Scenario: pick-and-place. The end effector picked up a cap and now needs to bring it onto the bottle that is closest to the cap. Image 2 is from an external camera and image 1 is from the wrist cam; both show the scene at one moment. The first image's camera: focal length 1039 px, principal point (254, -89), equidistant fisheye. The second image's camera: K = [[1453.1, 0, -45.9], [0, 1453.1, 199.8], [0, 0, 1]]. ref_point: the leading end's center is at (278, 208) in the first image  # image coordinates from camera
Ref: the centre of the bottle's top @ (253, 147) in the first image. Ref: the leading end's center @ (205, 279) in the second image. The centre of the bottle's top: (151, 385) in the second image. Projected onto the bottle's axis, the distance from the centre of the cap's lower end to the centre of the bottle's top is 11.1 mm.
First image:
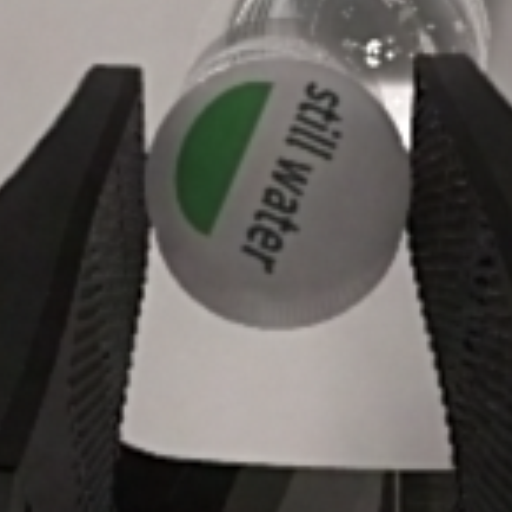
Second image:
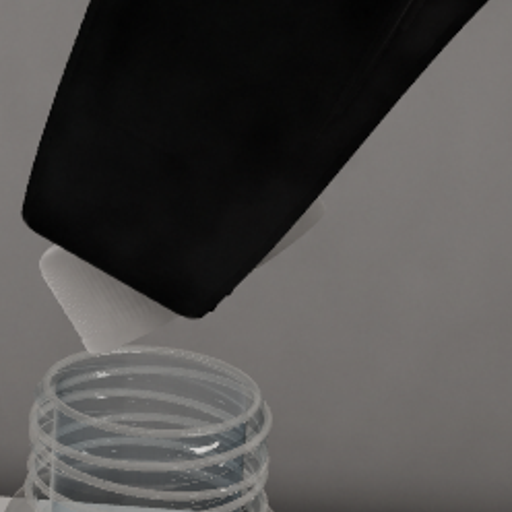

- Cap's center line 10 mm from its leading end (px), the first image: (277, 178)
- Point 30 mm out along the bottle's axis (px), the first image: (189, 201)
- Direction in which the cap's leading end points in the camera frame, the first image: [0.04, 0.60, 0.80]
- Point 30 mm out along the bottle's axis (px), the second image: (166, 126)
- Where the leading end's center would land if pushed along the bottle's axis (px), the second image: (199, 369)
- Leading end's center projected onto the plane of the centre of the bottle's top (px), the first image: (295, 188)

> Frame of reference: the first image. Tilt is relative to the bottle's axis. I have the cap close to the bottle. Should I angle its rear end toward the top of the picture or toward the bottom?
Bottom

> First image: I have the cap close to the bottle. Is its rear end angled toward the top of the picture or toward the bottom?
Top

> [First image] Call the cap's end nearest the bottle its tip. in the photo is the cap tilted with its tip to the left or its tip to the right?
left

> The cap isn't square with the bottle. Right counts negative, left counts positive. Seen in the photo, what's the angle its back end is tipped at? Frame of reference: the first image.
-9°

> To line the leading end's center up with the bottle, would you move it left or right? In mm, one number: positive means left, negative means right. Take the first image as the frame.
+5.8

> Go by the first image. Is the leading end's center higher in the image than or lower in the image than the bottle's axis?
Lower

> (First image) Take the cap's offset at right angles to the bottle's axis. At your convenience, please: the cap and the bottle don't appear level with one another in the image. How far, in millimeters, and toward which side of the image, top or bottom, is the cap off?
Toward the bottom, 5.3 mm

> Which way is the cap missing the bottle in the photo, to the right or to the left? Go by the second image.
It's missing it to the right.

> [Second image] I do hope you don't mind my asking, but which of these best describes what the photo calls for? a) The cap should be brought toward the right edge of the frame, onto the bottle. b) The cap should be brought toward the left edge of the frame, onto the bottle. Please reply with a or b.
b
